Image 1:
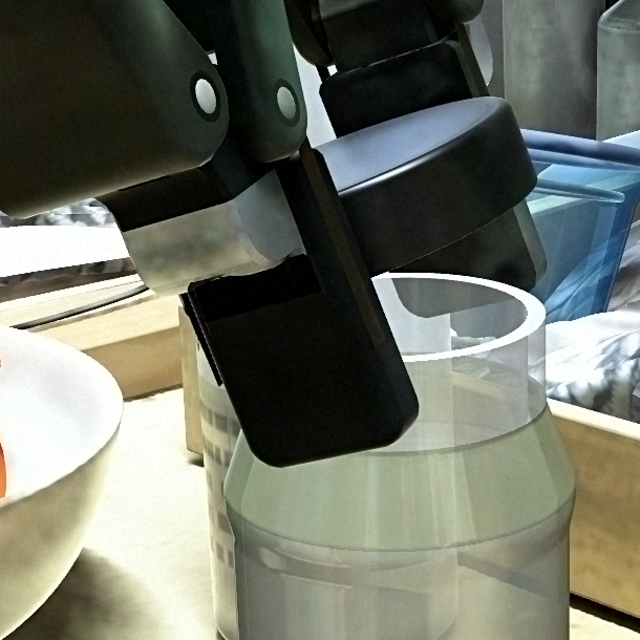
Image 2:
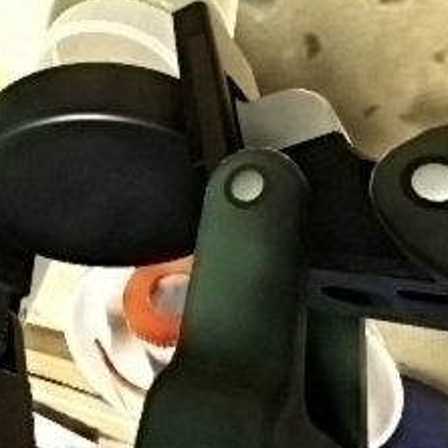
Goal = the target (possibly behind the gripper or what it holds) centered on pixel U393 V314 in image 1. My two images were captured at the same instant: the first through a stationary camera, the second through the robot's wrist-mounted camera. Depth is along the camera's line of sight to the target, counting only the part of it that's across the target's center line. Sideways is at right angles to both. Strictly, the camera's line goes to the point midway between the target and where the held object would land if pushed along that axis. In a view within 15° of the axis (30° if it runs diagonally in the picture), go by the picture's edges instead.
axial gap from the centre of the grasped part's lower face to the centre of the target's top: 9.3 mm
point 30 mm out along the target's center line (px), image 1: [387, 92]
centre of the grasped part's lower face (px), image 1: [360, 245]
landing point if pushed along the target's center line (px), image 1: [362, 311]

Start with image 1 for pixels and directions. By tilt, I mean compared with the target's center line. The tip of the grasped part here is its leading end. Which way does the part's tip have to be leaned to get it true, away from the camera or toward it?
Away

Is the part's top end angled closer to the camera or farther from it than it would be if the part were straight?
It's angled farther from the camera.
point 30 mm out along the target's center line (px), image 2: [52, 214]
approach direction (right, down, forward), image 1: [0.05, 0.94, 0.33]

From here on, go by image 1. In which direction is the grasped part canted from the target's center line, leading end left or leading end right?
right
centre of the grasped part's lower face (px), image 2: [105, 153]

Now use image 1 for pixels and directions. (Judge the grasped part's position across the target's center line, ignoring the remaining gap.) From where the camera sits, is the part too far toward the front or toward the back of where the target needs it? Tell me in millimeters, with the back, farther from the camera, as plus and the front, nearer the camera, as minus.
+1.7 mm
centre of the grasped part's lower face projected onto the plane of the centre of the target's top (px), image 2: [117, 125]
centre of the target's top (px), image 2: [106, 108]
